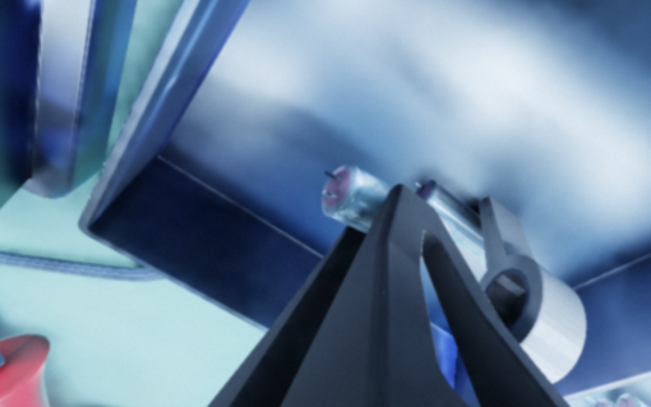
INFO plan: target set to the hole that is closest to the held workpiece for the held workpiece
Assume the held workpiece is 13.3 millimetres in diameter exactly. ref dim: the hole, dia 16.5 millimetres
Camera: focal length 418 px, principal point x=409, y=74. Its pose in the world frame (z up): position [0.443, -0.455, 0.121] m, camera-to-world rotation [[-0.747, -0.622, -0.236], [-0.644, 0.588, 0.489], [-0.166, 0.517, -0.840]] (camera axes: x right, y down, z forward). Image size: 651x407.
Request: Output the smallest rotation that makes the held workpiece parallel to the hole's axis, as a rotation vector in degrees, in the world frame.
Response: [0, 16, 9]
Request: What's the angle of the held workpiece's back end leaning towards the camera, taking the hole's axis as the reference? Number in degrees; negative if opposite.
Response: 18
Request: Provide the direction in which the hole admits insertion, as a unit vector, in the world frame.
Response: [-1.00, -0.01, 0.00]
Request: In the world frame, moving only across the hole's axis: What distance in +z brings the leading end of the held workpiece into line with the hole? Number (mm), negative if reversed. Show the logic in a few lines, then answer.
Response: Move down in the image ≈ 3.4 mm, along [-0.01, 0.68, 0.74]
Move away from the camera ≈ -6.9 mm, along [-0.01, 0.74, -0.68]
z: 3.4 × 0.74 + -6.9 × -0.68 = 7.2 mm
=> 7.2
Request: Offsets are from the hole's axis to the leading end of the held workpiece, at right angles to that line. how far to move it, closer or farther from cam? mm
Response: closer, 6.9 mm
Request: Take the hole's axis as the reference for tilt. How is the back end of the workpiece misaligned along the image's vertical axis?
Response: Tilted down
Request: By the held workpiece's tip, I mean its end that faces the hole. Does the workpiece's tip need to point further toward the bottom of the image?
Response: Yes
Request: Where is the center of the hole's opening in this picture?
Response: x=503, y=300
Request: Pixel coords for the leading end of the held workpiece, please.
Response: x=440, y=241
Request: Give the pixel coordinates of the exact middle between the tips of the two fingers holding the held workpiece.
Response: x=393, y=213
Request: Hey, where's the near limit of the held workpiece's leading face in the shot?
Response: x=455, y=250
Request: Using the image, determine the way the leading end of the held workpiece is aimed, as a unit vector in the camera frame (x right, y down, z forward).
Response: [0.66, 0.53, 0.53]
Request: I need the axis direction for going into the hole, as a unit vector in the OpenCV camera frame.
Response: [0.75, 0.62, 0.23]
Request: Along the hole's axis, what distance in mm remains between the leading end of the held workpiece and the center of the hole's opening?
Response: 23.7 mm
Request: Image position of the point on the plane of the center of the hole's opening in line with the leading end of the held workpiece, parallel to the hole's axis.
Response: x=496, y=281
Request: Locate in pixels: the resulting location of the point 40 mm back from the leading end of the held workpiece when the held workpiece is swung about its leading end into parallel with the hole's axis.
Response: x=332, y=164
